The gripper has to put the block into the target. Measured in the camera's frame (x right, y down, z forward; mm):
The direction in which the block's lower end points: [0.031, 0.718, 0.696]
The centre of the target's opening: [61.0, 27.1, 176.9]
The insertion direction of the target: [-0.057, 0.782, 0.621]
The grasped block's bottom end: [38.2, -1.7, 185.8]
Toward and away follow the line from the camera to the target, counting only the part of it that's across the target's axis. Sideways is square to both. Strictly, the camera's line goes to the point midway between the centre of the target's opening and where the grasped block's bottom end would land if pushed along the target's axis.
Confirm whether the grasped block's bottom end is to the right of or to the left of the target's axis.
Left
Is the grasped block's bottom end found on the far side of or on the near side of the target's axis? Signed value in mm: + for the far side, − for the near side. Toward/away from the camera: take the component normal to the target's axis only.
13.7
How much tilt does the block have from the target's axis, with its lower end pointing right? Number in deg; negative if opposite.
2
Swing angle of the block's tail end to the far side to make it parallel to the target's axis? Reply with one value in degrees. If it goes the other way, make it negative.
7
